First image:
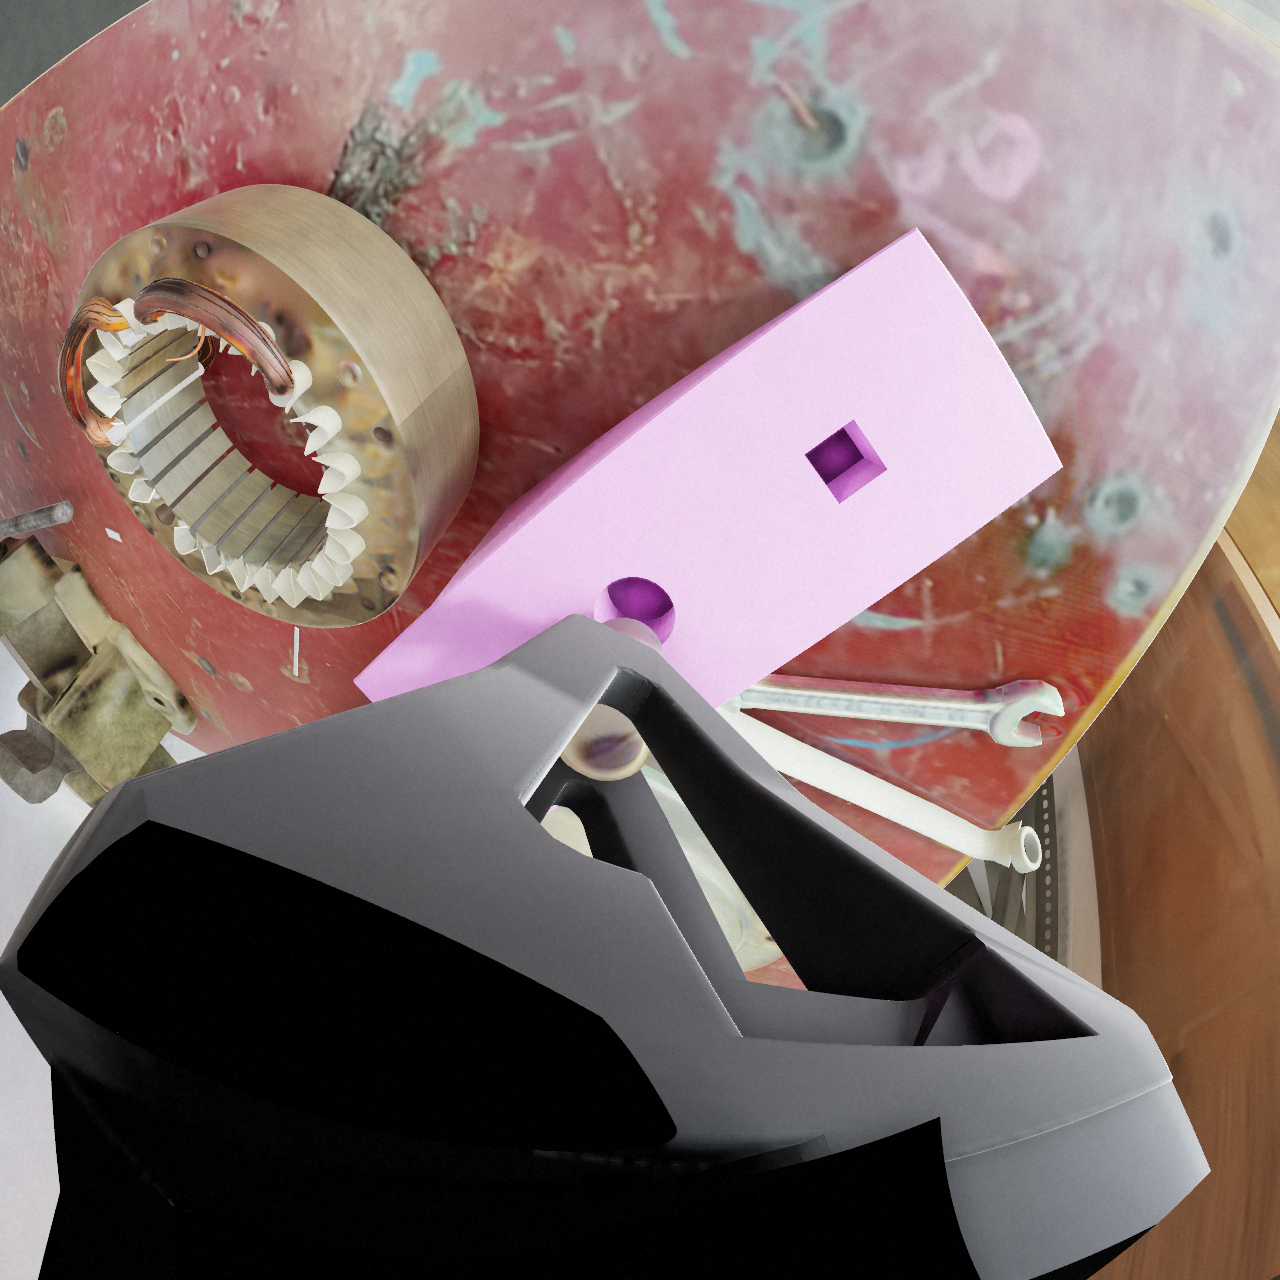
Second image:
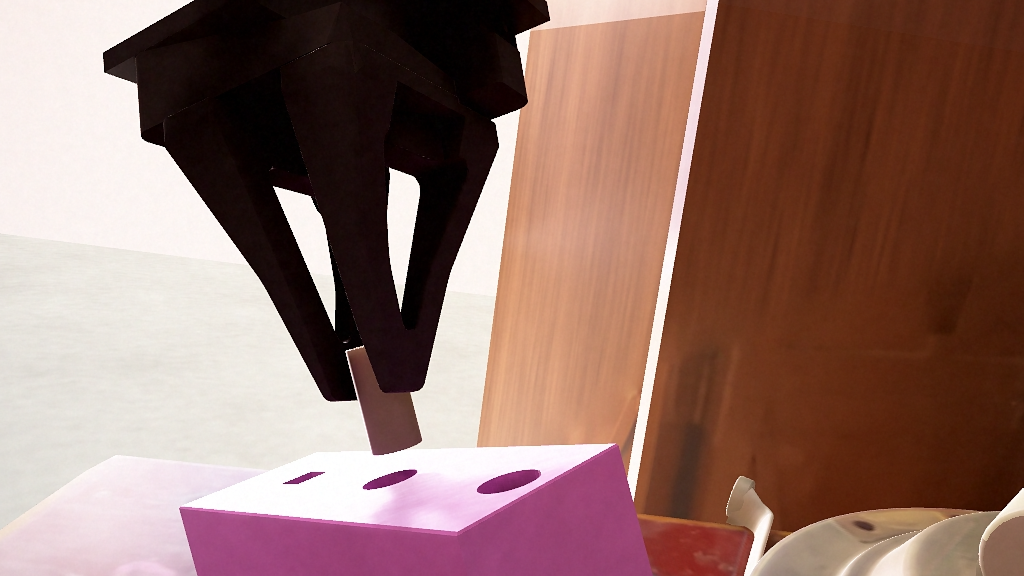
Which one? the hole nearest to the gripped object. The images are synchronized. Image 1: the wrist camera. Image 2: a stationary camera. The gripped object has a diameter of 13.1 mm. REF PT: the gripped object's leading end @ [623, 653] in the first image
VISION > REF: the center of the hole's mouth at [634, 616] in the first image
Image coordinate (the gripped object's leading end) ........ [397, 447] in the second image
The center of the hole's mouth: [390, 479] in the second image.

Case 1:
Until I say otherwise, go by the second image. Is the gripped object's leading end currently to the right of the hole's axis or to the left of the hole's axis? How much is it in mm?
3.8 mm right
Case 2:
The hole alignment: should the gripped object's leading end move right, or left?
Left
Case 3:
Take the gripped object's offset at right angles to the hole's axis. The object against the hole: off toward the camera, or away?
toward the camera
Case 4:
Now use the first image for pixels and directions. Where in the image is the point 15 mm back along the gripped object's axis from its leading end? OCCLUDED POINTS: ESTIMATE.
[613, 696]
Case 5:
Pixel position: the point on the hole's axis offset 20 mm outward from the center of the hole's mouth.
[619, 664]
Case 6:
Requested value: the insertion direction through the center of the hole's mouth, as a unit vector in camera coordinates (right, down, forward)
[0.10, -0.39, 0.91]
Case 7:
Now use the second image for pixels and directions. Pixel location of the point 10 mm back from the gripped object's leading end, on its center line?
[387, 409]
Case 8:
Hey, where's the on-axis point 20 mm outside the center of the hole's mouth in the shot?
[369, 403]
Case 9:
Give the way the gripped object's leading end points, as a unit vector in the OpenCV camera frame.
[0.25, 0.97, 0.00]
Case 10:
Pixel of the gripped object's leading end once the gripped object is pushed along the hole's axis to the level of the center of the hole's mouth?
[404, 475]
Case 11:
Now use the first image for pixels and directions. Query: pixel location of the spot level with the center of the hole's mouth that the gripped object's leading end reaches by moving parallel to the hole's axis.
[628, 636]
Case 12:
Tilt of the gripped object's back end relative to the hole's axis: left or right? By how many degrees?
1.2° right
